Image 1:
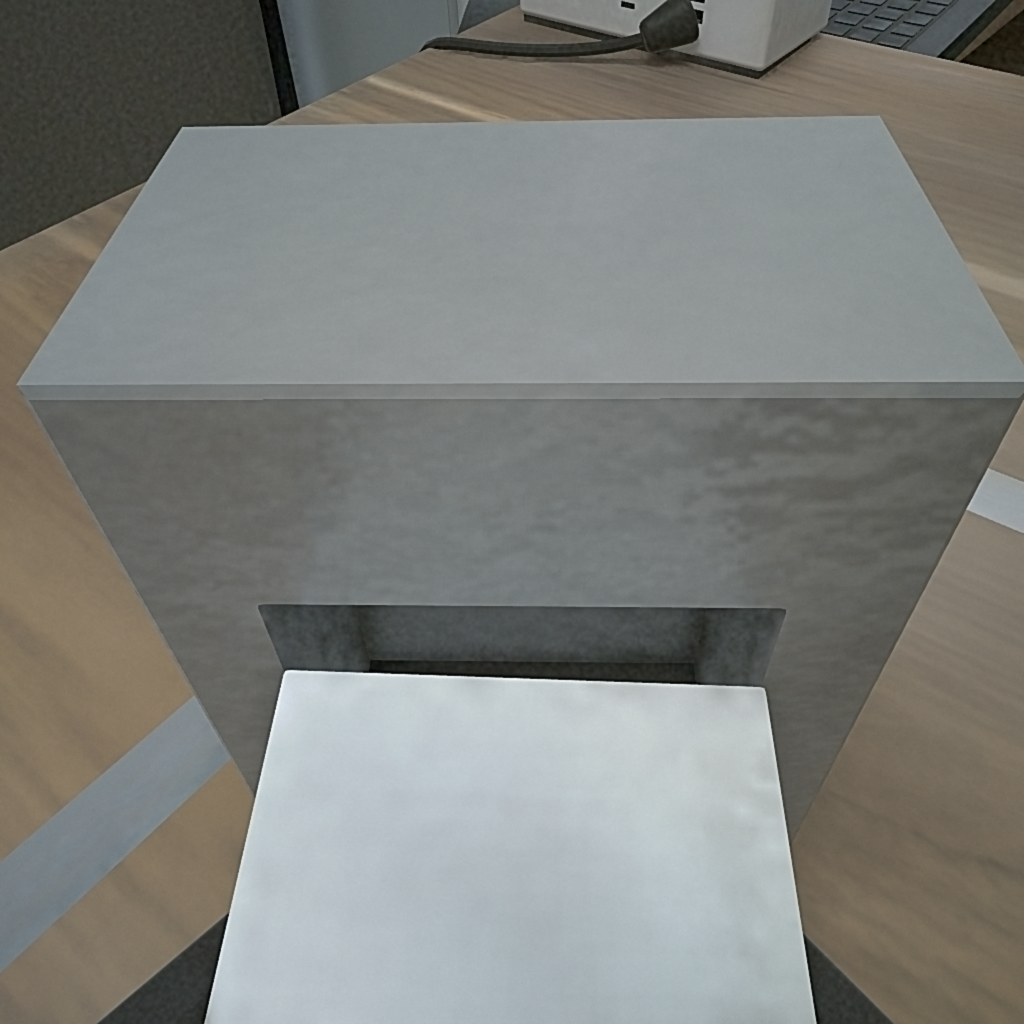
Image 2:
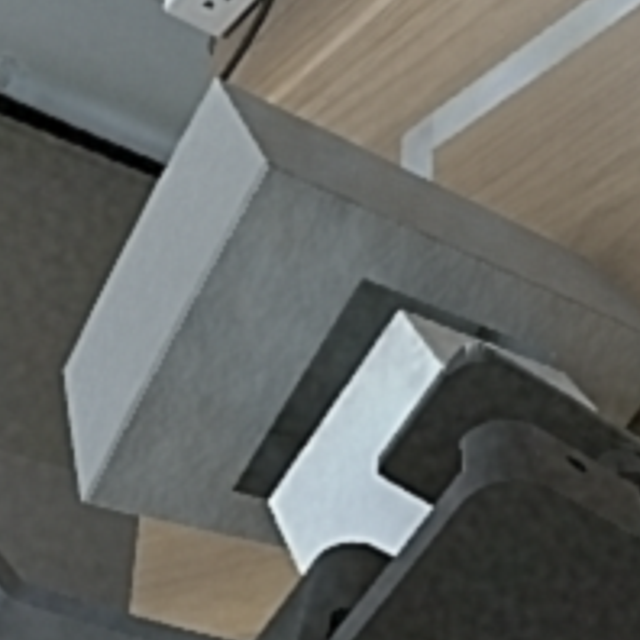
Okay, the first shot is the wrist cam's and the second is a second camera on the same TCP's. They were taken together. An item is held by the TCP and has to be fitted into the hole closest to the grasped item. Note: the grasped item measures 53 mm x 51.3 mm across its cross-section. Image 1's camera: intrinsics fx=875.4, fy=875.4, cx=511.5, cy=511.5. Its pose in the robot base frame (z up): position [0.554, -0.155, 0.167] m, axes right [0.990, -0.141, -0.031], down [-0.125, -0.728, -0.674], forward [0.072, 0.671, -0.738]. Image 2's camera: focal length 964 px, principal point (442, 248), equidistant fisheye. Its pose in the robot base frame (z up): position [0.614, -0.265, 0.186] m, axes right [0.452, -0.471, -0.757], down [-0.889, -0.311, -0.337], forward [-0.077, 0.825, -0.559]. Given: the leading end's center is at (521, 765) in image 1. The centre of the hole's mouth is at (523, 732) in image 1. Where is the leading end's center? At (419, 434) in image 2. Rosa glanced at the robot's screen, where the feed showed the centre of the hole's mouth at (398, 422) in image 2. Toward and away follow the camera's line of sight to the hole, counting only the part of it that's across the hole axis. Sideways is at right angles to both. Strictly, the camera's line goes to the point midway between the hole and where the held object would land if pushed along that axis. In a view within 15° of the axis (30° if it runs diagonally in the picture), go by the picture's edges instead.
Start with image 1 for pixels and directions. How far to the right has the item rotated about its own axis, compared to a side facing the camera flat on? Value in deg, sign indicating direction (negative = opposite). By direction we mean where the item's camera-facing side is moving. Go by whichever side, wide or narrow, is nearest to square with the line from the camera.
-0.4

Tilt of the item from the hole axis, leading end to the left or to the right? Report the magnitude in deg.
0.5° right
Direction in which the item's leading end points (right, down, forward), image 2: [-0.43, -0.49, 0.76]

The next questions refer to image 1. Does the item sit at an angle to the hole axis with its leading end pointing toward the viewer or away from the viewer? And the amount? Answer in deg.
3.8° toward

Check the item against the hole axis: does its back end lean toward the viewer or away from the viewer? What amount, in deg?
3.8° away
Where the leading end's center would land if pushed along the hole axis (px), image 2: (416, 429)

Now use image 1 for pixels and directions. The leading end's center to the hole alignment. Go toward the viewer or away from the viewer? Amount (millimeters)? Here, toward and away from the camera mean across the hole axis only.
5.5 mm toward

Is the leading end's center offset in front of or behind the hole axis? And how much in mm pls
5.5 mm behind
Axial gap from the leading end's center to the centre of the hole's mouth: 2.0 mm

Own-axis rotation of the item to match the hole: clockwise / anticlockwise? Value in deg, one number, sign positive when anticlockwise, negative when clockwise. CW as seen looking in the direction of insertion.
1.7

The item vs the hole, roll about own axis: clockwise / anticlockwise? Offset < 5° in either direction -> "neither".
neither
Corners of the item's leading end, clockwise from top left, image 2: (398, 306), (563, 370), (437, 535), (266, 500)
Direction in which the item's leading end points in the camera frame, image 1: [0.04, -0.78, 0.62]
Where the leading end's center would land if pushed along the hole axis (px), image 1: (522, 751)
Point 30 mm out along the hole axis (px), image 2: (452, 512)
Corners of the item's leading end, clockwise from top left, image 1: (283, 664), (766, 681), (691, 837), (351, 824)
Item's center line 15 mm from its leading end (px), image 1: (517, 883)
